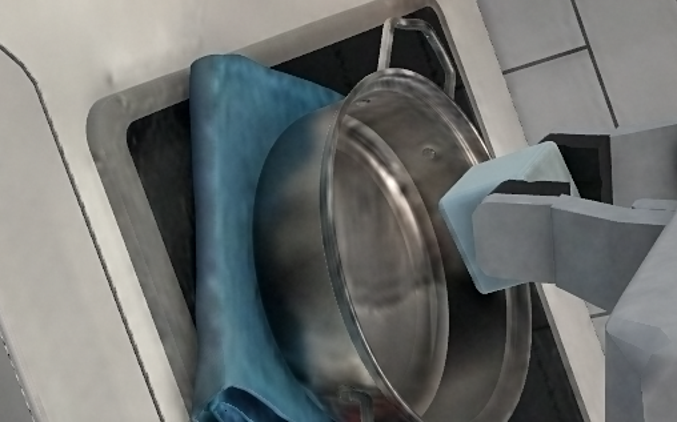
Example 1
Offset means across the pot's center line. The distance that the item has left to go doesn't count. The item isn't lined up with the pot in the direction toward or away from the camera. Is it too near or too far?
Too near

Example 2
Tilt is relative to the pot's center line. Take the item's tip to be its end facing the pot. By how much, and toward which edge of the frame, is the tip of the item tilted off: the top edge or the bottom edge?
2° toward the bottom edge

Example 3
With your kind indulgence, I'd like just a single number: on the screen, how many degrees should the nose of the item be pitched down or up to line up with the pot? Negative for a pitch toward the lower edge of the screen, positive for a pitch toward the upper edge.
+2°

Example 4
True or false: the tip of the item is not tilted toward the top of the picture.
True
